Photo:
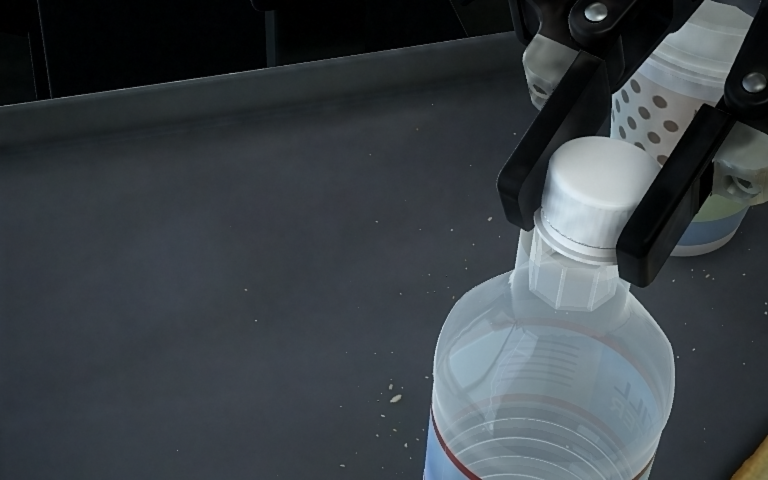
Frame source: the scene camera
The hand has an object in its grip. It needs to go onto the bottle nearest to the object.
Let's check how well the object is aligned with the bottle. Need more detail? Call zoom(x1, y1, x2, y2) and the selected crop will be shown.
zoom(490, 150, 710, 370)
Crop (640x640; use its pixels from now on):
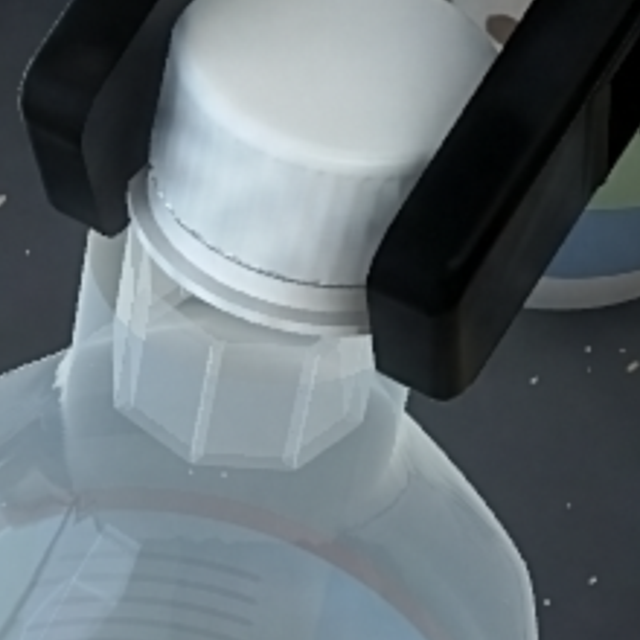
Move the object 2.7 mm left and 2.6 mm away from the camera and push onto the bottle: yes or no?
No. Swing the object's top 5° towards the camera, pivoting on its lower end. Then make that move, and guide it straight on.
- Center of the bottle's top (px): (258, 264)
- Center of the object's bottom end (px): (302, 222)
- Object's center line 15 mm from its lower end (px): (339, 69)
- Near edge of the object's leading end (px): (281, 335)
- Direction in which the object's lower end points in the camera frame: [-0.08, 0.76, 0.65]
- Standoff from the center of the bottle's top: 7.9 mm
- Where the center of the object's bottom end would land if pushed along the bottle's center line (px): (287, 293)
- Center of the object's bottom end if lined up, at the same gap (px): (272, 193)
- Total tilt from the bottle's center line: 6°
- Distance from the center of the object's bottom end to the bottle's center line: 3.7 mm
